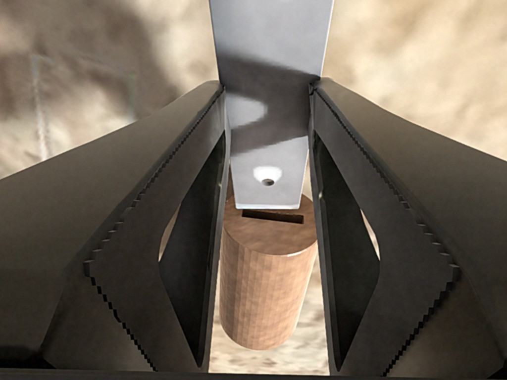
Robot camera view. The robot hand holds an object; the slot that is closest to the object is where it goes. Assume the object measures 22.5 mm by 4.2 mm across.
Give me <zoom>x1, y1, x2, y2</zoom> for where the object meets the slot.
<zoom>40, 0, 350, 310</zoom>
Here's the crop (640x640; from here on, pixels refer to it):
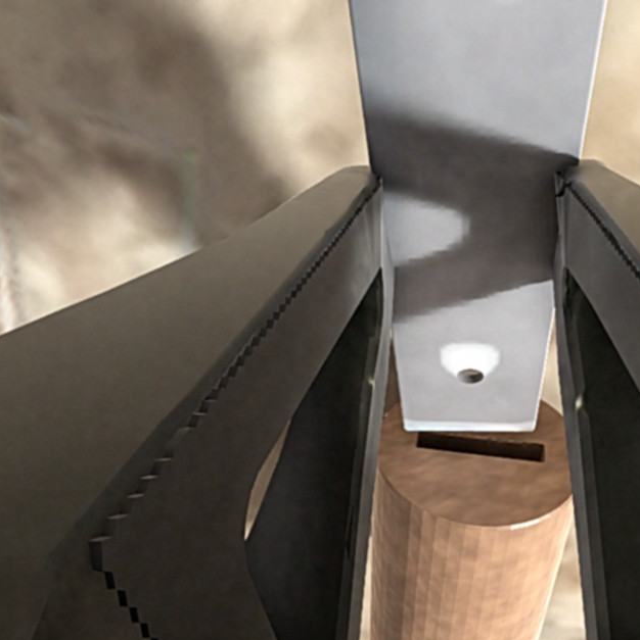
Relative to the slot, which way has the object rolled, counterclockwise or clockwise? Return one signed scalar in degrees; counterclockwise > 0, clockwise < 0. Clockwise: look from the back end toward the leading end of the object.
4.8
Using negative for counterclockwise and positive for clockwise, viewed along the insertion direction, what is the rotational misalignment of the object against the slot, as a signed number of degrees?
-4.8°
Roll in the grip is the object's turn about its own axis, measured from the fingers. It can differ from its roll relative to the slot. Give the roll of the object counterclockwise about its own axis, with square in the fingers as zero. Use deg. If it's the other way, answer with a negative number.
0.3
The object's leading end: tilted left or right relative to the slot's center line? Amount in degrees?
right, 2.9°
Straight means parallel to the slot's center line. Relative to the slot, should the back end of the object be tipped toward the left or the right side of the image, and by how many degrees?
Toward the right side, 2.9 degrees
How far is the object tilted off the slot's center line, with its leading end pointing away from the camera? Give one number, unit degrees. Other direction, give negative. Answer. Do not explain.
18.6
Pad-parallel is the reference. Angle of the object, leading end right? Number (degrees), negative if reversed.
-0.8
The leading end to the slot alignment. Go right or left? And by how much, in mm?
right, 2.6 mm
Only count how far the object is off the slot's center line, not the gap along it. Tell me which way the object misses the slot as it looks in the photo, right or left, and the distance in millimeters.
Left, 2.6 millimeters
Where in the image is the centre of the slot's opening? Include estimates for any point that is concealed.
(480, 445)
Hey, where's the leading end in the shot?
(469, 421)
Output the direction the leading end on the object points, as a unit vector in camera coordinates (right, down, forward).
[0.02, 0.53, 0.85]
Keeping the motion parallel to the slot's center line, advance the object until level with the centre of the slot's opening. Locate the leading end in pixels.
(466, 444)
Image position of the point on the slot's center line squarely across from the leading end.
(483, 423)
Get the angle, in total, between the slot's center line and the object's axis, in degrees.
18.8°
